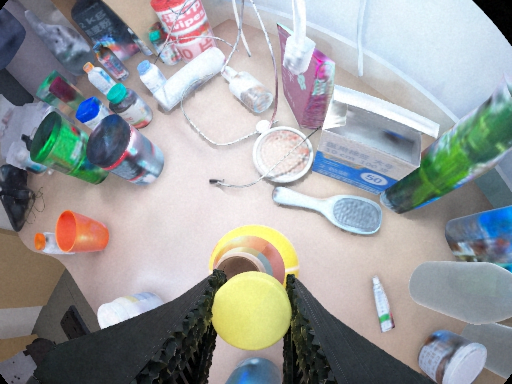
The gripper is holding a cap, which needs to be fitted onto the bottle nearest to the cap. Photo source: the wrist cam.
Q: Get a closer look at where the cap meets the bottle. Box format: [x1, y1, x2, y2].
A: [170, 230, 310, 370]
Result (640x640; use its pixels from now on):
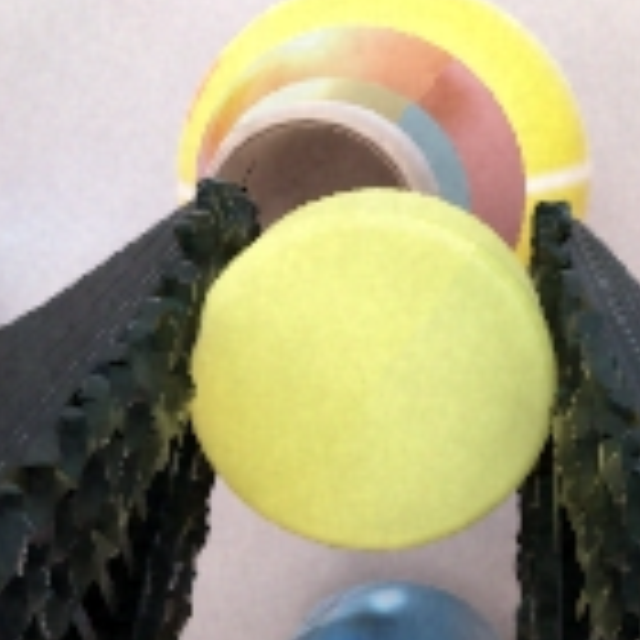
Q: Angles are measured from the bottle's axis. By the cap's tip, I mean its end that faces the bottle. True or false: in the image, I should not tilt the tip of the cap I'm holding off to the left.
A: True
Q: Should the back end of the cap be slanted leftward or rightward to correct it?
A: It should be slanted leftward.
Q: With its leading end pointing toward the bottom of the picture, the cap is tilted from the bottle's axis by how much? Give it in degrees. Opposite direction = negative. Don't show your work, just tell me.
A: 2
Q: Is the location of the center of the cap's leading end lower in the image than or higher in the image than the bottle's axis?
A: lower
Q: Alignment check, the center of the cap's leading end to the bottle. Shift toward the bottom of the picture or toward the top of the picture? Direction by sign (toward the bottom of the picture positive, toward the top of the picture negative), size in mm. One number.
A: -9.7
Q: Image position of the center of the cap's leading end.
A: (381, 345)
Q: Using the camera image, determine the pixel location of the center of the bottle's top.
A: (308, 227)
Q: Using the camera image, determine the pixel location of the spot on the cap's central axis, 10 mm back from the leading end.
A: (373, 371)
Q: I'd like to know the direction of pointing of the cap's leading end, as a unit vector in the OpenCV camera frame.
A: [0.06, 0.29, 0.96]
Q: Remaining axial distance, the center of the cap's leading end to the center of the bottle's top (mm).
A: Hard to tell when looking along the axis: probably 4 to 16 mm. A side view would help.
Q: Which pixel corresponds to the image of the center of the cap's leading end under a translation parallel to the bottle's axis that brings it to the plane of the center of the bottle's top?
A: (396, 317)
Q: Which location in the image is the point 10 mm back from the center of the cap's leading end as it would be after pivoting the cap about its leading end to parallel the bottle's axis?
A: (365, 374)
